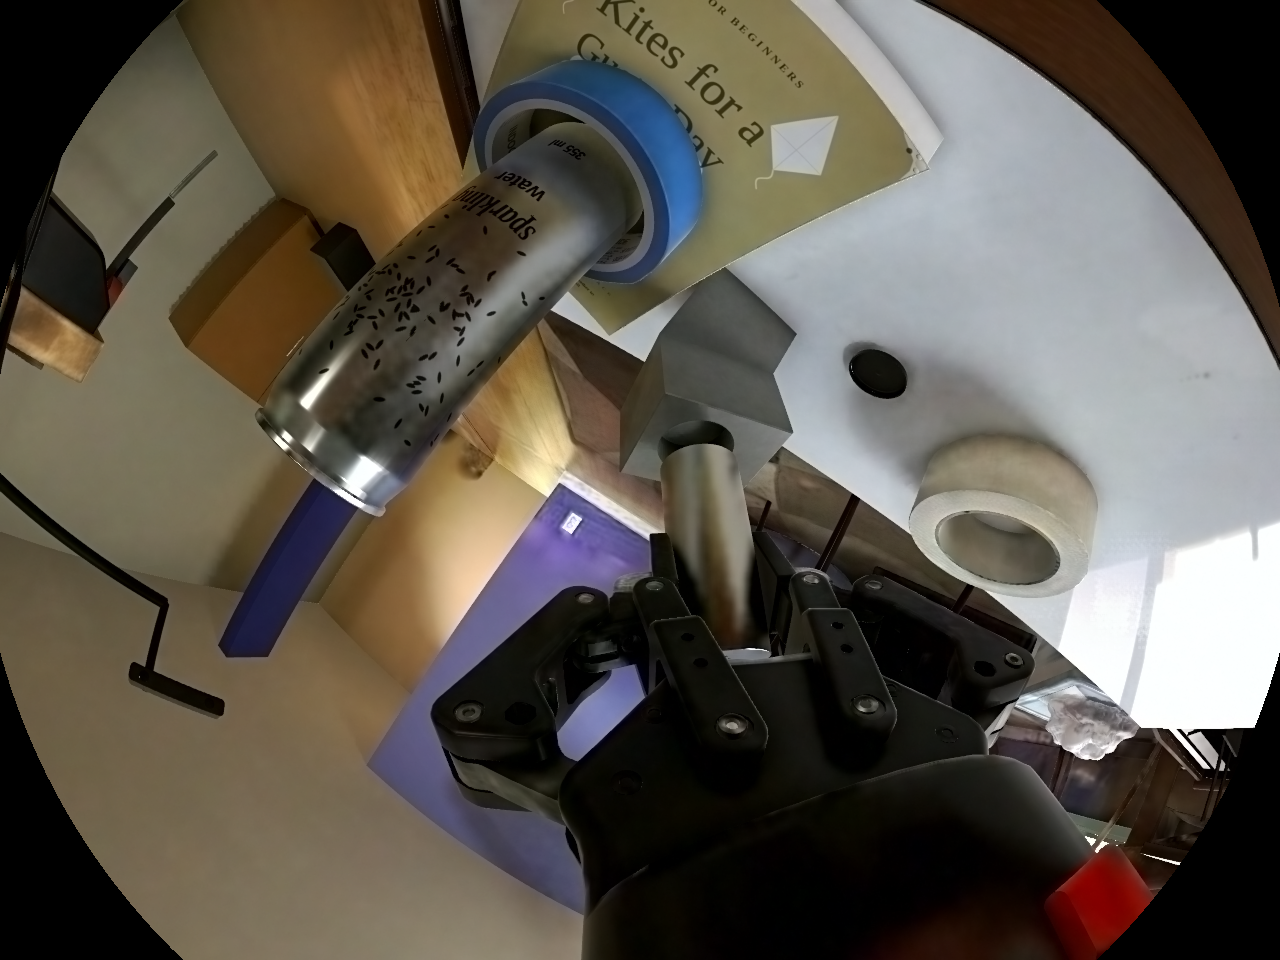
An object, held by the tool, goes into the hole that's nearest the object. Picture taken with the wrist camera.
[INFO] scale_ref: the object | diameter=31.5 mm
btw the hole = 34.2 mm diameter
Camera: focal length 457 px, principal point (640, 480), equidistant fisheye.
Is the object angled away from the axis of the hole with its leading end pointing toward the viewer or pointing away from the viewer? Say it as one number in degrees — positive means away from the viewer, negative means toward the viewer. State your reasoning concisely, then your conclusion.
Leading end at (699, 469)
50 mm back along its center line: (714, 584)
If it were straight, that would be at (712, 581)
The difference has a component of 3.0 px away from the viewer
At about 1.2 px/mm, that's 3.0 / 1.2 = 2.5 mm
Its rear end leans asin(2.5 / 50) = 3° that way, so its leading end points toward the viewer
Final answer: -3
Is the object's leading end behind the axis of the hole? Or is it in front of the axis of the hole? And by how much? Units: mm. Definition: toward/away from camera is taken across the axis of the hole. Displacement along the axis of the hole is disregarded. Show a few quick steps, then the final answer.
Leading end at (699, 469), hole at (695, 448)
Gap along the axis ≈ 17.8 mm
Pushed straight in, it lands at (694, 437)
Its miss has a component of 11.2 px toward the viewer
Scale that way ≈ 1.55 px/mm
Offset = 11.2 / 1.55 = 7.2 mm
Final answer: 7.2 mm in front
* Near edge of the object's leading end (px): (695, 444)
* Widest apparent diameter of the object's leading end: 78 px
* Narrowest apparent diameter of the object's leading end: 46 px
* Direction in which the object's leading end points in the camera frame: [-0.04, -0.81, 0.58]
